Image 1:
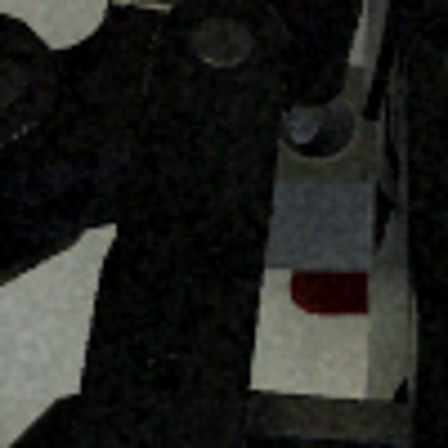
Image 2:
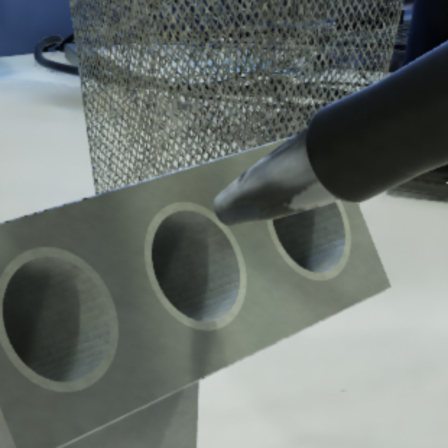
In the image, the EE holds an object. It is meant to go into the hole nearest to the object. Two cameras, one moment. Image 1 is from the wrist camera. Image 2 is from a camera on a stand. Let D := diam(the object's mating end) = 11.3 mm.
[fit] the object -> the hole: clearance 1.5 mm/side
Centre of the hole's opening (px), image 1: [315, 123]
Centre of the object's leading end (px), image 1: [301, 133]
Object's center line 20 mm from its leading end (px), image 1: [310, 75]
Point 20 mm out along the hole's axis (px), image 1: [326, 65]
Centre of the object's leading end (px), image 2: [226, 209]
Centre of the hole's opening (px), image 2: [197, 265]
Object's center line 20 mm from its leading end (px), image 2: [345, 153]
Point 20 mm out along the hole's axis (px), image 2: [311, 218]
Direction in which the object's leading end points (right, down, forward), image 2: [-0.63, 0.26, 0.73]
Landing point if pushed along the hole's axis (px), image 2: [199, 222]
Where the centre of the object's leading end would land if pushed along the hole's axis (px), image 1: [299, 146]
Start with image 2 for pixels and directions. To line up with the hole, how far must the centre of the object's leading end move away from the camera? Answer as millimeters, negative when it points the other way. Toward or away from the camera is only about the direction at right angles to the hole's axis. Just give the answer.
-3
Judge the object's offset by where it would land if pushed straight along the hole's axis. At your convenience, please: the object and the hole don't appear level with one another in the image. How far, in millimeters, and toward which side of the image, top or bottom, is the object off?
Toward the top, 5 mm
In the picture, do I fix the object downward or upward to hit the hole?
Fix it downward in the picture.
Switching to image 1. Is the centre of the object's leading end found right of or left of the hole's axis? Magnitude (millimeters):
Left, 2 mm
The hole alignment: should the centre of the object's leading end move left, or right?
Right
